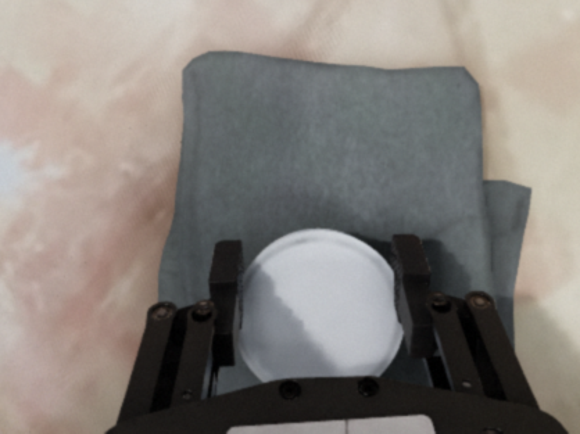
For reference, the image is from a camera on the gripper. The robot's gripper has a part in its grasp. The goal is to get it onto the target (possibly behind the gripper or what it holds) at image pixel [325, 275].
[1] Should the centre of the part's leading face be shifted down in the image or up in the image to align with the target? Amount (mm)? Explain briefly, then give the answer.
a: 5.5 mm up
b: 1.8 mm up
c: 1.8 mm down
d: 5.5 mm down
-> Leading end at [317, 306], target at [325, 275]
Gap along the axis ≈ 15.5 mm
Pushed straight on, it lands at [327, 291]
Its miss has a component of 15.6 px down in the image
Scale that way ≈ 2.86 px/mm
Offset = 15.6 / 2.86 = 5.5 mm
Final answer: a

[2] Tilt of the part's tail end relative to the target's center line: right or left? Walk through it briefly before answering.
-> Leading end at [317, 306]
10 mm back along its center line: [319, 316]
If it were straight, that would be at [310, 318]
The difference has a component of 8.8 px right
At about 3.31 px/mm, that's 8.8 / 3.31 = 2.7 mm
Its tail end leans asin(2.7 / 10) = 16° that way, so its leading end points left
Final answer: Right

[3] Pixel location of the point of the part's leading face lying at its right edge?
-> [395, 306]

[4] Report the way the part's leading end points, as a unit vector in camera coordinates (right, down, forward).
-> [-0.03, -0.05, 1.00]
